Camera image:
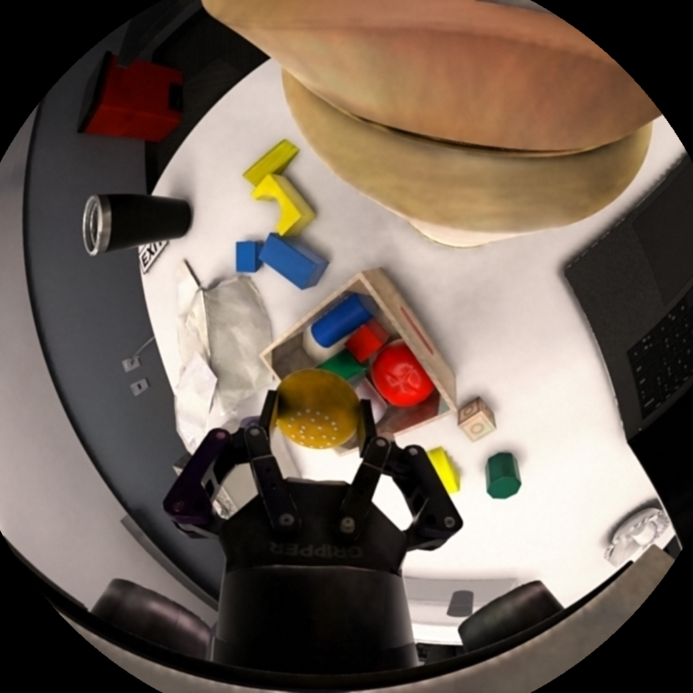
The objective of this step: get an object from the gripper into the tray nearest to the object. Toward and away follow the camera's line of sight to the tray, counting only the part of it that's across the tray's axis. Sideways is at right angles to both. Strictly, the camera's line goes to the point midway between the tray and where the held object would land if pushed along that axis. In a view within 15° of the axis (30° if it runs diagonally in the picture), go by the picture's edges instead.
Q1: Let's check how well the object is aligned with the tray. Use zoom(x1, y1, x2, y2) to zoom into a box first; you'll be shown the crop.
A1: zoom(160, 200, 450, 490)
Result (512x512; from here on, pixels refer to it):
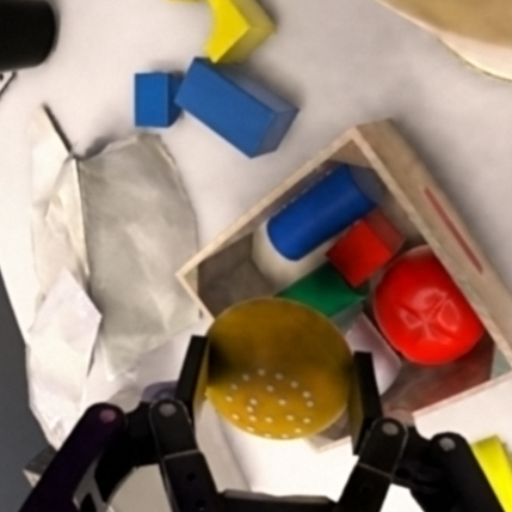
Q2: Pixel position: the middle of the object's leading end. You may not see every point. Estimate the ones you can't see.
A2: x=277, y=365
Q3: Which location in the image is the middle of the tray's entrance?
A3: x=333, y=321
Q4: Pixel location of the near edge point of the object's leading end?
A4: x=318, y=309
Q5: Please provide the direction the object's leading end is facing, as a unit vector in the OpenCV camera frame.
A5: [0.10, -0.34, 0.94]
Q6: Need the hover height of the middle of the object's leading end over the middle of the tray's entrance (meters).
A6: 0.0357 m
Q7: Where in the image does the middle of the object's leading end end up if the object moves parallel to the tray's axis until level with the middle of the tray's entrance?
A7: x=310, y=327
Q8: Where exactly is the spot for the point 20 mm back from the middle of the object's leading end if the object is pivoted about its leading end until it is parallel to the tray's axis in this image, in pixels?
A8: x=255, y=391
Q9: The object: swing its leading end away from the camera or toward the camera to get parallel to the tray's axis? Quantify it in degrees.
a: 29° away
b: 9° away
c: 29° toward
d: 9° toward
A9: d
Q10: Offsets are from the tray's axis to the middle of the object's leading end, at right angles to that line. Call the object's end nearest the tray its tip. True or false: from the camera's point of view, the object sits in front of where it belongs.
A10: False
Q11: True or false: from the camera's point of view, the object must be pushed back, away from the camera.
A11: False
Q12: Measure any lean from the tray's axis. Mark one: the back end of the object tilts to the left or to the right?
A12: right
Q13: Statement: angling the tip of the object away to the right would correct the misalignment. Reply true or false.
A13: true
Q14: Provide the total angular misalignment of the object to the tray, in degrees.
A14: 15°
